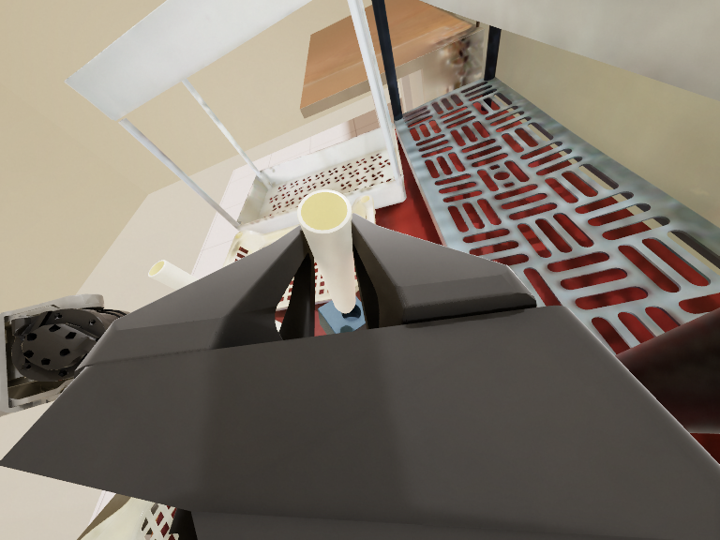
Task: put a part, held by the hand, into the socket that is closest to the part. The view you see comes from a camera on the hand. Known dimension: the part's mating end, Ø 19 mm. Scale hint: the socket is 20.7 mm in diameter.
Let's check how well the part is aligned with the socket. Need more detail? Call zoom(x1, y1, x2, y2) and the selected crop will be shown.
zoom(290, 230, 400, 340)
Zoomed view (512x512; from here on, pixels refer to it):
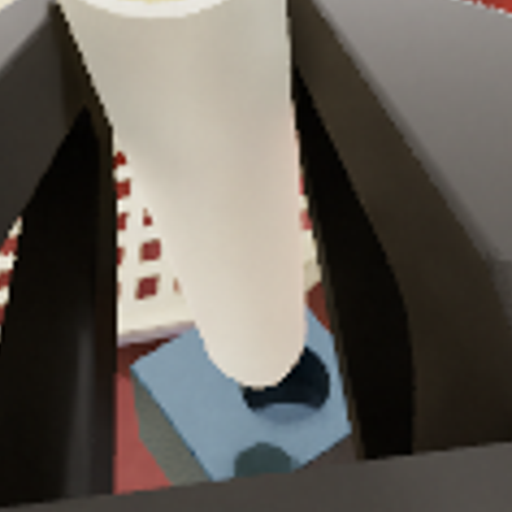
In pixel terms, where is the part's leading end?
(259, 351)
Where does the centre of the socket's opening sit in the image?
(285, 381)
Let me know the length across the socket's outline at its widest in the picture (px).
91
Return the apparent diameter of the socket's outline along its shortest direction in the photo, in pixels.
83
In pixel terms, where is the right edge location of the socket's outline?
(330, 385)
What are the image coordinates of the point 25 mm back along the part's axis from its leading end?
(252, 317)
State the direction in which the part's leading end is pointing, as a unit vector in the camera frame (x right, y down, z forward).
[0.00, 0.39, 0.92]
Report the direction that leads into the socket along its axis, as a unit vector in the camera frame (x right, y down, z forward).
[-0.08, 0.60, 0.79]
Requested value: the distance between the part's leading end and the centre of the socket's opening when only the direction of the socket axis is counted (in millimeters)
28
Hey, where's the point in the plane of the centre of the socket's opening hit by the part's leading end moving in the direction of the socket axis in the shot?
(256, 411)
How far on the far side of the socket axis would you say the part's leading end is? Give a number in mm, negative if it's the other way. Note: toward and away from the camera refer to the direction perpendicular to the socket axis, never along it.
-8
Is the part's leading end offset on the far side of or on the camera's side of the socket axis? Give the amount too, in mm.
8 mm to the camera's side
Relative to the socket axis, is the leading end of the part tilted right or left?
Right
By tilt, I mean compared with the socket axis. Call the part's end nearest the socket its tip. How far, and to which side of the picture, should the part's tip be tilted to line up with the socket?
4° to the left
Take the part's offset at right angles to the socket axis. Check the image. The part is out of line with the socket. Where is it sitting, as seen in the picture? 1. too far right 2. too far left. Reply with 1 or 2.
2
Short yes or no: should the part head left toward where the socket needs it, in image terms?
No
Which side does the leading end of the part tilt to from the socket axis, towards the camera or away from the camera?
Away
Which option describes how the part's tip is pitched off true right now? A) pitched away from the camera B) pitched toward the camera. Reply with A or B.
A
